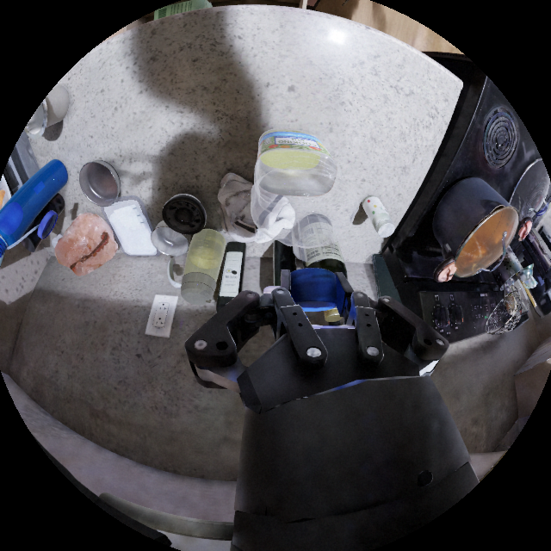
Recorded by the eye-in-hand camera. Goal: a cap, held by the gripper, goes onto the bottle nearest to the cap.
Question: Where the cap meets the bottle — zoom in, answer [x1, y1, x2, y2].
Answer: [260, 200, 380, 320]
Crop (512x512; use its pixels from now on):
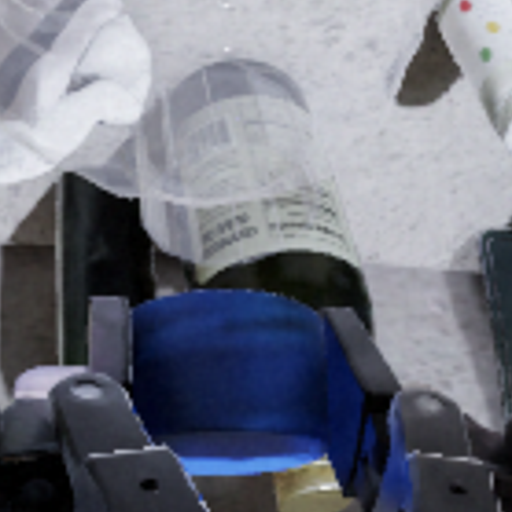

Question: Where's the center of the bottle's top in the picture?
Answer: [232, 208]

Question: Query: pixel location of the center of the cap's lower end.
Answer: [219, 327]

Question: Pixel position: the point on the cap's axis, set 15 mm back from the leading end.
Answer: [220, 399]

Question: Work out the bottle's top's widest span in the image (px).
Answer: 180

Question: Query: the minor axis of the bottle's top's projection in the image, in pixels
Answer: 121

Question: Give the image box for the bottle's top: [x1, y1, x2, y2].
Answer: [142, 142, 320, 265]

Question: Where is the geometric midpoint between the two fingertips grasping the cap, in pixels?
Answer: [216, 346]

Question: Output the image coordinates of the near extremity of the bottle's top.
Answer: [222, 142]

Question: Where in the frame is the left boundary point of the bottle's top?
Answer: [142, 224]

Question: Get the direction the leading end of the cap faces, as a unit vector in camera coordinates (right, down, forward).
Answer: [0.05, -0.93, 0.35]

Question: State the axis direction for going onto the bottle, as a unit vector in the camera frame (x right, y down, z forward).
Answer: [-0.02, -0.81, 0.58]

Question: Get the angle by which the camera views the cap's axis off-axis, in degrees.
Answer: 69

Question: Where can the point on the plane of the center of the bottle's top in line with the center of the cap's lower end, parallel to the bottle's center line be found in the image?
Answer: [209, 262]

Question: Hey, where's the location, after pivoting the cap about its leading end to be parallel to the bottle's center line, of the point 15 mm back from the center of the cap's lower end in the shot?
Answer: [228, 391]

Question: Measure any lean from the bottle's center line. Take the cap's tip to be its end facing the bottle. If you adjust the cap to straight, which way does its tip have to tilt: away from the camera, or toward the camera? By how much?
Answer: Away from the camera, 14 degrees

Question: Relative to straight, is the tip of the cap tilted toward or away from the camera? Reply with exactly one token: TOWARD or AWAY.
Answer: TOWARD

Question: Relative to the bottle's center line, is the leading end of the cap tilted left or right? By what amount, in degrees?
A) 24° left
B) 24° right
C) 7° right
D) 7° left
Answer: C

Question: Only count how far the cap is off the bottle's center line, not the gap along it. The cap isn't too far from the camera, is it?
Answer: Yes, it is.

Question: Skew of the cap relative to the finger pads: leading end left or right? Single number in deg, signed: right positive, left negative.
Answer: 0
